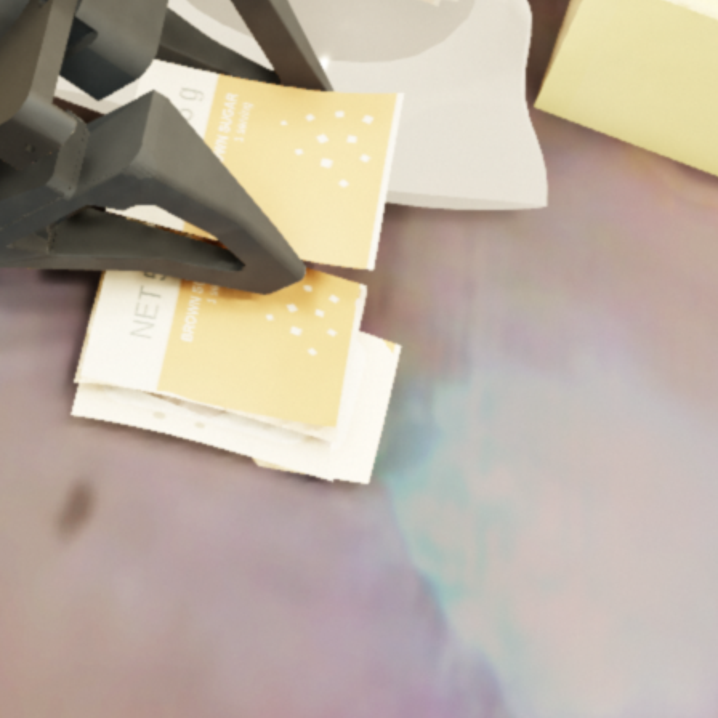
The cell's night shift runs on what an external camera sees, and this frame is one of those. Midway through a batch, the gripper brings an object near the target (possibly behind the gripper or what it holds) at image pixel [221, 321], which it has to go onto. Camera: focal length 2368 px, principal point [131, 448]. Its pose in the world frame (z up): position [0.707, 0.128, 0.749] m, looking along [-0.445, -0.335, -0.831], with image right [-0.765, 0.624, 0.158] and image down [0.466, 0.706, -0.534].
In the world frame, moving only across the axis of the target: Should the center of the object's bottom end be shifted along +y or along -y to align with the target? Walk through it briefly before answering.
Move right ≈ 3.6 mm, along [-0.58, 0.82, 0.00]
Move to the far side ≈ -28.5 mm, along [-0.82, -0.58, 0.00]
y: 3.6 × 0.82 + -28.5 × -0.58 = 19.5 mm
Answer: +y
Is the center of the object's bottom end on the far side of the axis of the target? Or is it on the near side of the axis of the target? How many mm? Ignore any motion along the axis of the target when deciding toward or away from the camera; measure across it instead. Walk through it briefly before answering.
Leading end at [253, 176], target at [221, 321]
Gap along the axis ≈ 21.9 mm
Pushed straight on, it lands at [235, 231]
Its miss has a component of 90.0 px to the far side
Scale that way ≈ 3.16 px/mm
Offset = 90.0 / 3.16 = 28.5 mm
Answer: Far side, 28.5 mm
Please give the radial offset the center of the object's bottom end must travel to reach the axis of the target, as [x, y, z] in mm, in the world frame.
[21.2, 19.3, 0.0]
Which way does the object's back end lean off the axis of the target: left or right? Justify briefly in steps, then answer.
Leading end at [253, 176]
10 mm back along its center line: [258, 152]
If it were straight, that would be at [261, 150]
The difference has a component of 2.2 px left
At about 4.16 px/mm, that's 2.2 / 4.16 = 0.5 mm
Its back end leans asin(0.5 / 10) = 3° that way, so its leading end points right
Answer: Left
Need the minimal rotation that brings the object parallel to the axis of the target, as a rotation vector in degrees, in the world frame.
[0, -6, 0]
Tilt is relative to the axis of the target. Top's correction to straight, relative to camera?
5° away from the camera.
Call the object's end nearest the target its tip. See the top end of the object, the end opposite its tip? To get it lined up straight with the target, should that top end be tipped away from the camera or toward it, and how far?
Away from the camera, 5 degrees.
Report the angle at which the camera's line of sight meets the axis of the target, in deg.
37°
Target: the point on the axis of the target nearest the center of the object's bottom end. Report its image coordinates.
[239, 267]
